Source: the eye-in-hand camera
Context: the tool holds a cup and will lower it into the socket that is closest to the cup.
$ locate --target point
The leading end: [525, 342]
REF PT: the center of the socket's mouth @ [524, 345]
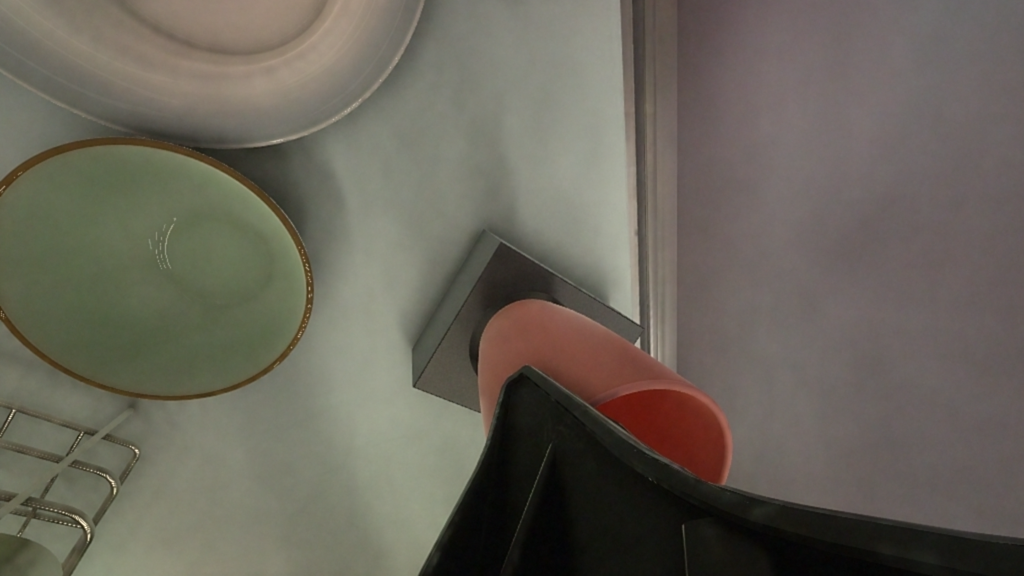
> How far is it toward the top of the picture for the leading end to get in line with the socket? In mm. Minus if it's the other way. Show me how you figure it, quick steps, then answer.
Leading end at [525, 342], socket at [524, 345]
Gap along the axis ≈ 20.8 mm
Pushed straight in, it lands at [515, 328]
Its miss has a component of 17.9 px toward the top of the picture
Scale that way ≈ 1.45 px/mm
Offset = 17.9 / 1.45 = 12.3 mm
So: -12.3
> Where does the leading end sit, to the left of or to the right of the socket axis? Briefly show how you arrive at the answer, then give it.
Leading end at [525, 342], socket at [524, 345]
Gap along the axis ≈ 20.8 mm
Pushed straight in, it lands at [515, 328]
Its miss has a component of 9.1 px to the left
Scale that way ≈ 1.53 px/mm
Offset = 9.1 / 1.53 = 5.9 mm
So: Left
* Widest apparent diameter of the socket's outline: 112 px
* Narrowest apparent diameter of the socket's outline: 97 px
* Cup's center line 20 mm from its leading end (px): [537, 359]
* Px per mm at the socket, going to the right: 1.5
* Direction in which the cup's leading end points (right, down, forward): [-0.26, -0.30, 0.92]
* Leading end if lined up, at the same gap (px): [535, 360]
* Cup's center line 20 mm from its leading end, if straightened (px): [537, 358]
